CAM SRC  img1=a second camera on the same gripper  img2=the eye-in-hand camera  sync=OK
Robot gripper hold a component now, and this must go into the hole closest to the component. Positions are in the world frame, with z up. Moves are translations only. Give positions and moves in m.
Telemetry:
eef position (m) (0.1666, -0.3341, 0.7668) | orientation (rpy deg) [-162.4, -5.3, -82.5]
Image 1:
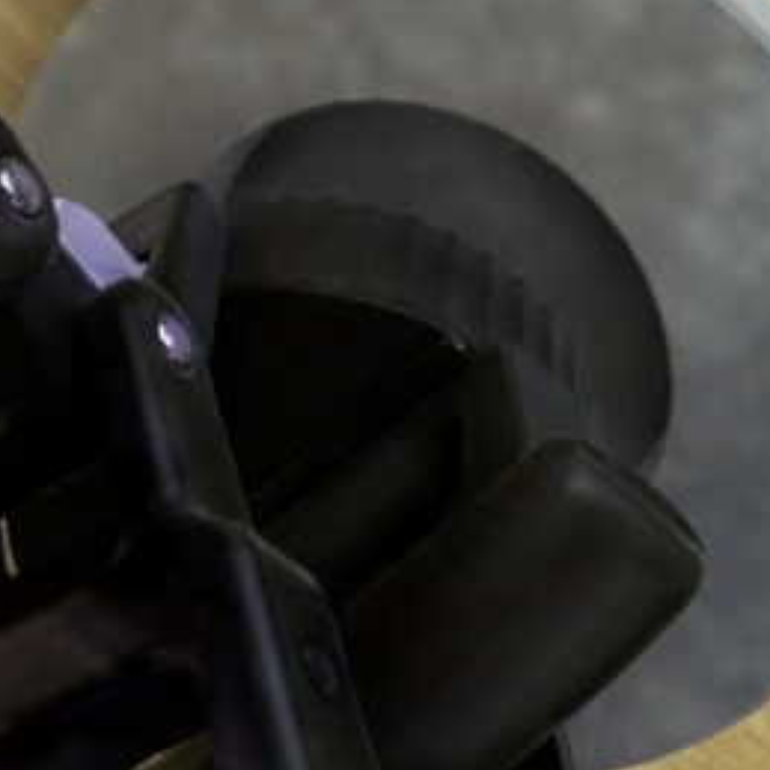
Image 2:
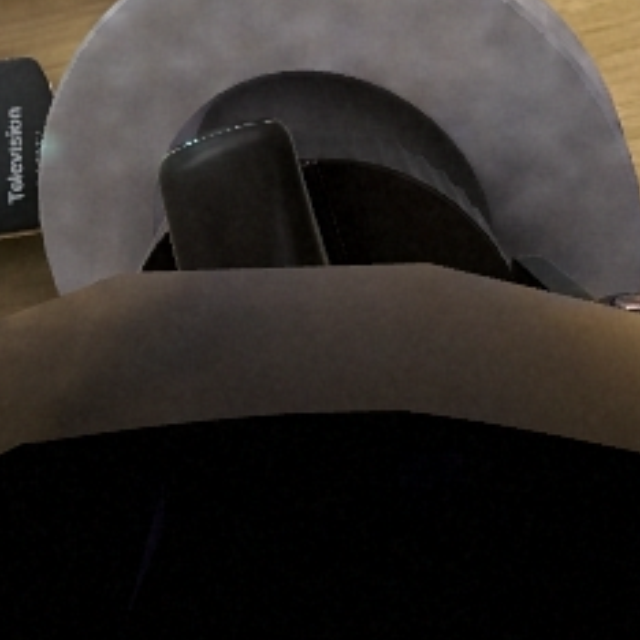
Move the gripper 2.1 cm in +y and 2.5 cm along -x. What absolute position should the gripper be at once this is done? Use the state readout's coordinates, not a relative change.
(0.1416, -0.3131, 0.7668)
